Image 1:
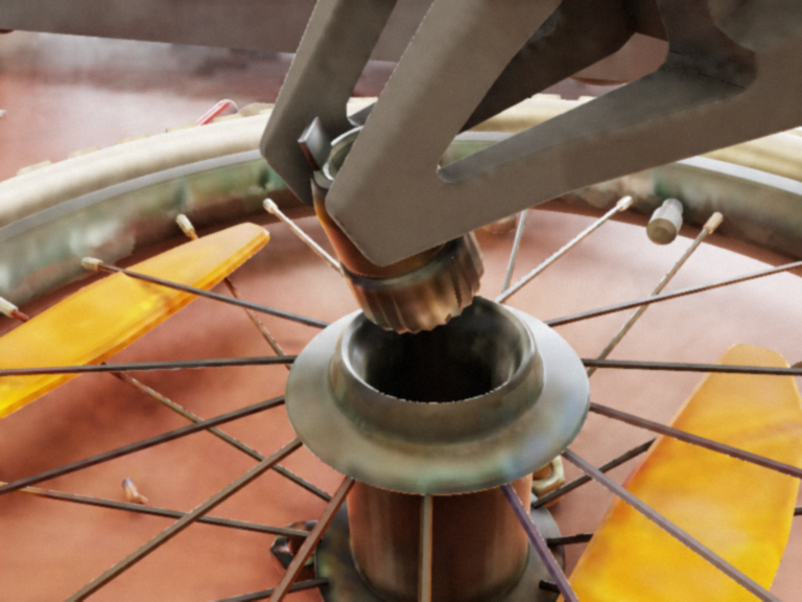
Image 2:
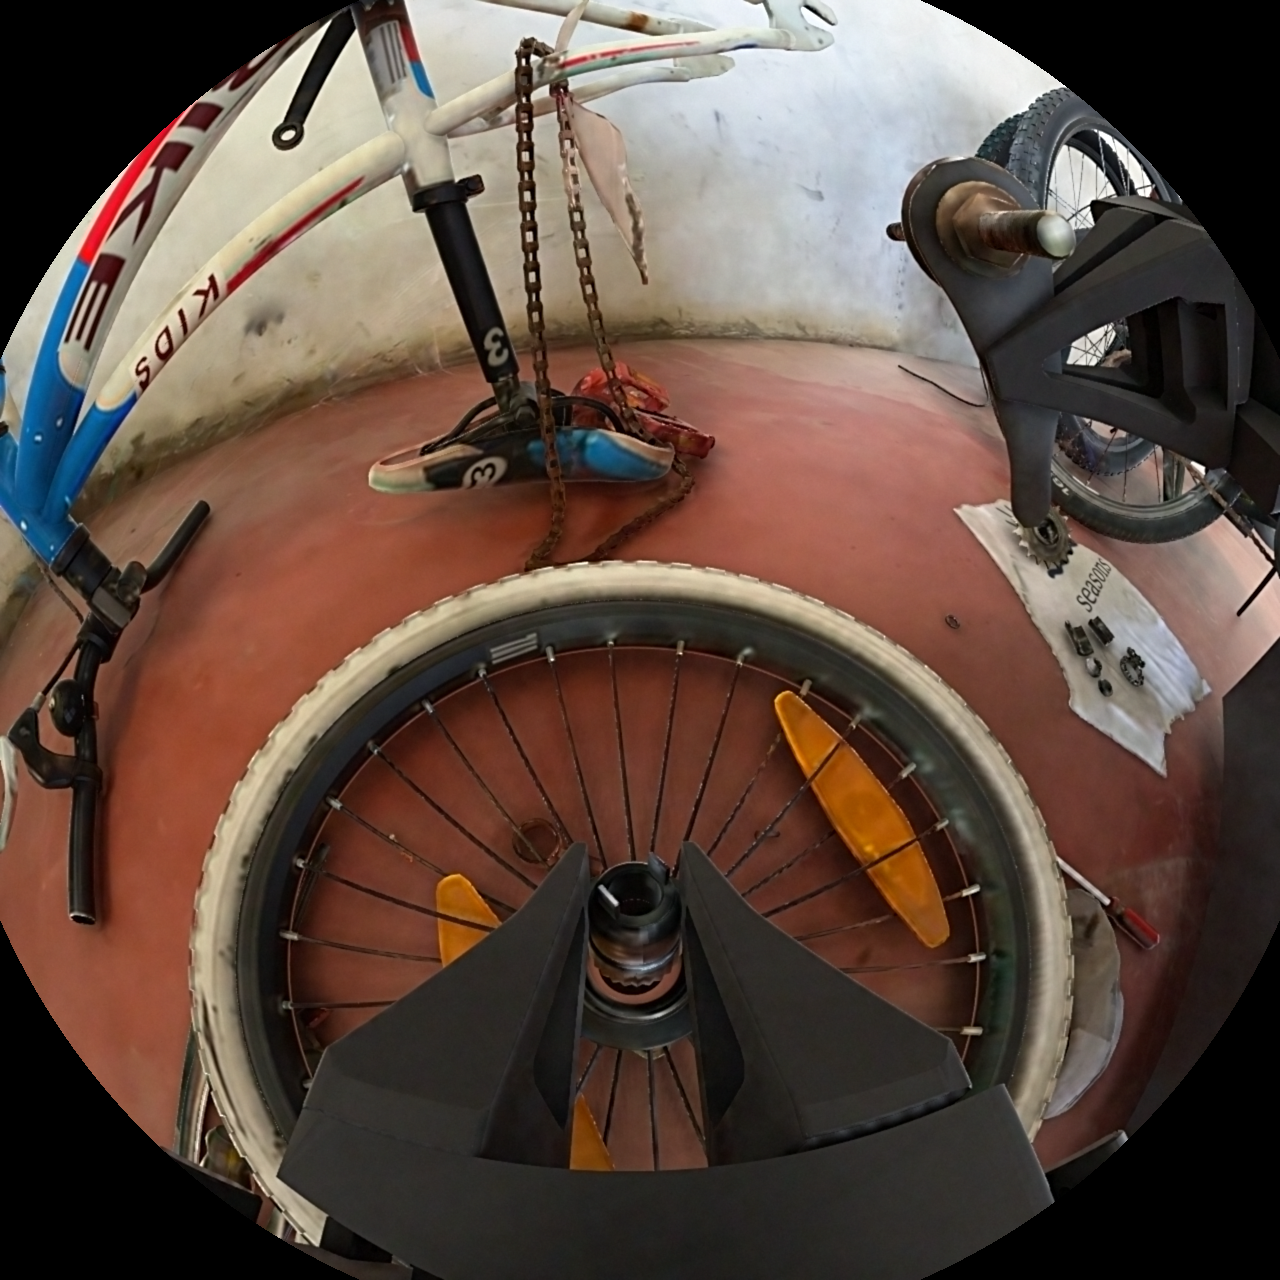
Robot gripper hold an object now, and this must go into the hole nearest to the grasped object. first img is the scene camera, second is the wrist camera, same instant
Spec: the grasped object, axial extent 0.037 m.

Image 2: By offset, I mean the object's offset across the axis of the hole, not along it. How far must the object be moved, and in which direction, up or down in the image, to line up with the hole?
1.9 mm down

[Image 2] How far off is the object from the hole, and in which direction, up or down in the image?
1.9 mm up

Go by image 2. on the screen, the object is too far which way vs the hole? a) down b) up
b

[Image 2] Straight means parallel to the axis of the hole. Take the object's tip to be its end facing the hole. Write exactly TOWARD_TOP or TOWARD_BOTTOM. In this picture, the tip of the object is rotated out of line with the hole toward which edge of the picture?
TOWARD_BOTTOM

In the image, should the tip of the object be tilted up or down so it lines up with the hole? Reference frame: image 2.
up

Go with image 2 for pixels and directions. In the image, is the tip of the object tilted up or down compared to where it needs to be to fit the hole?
down
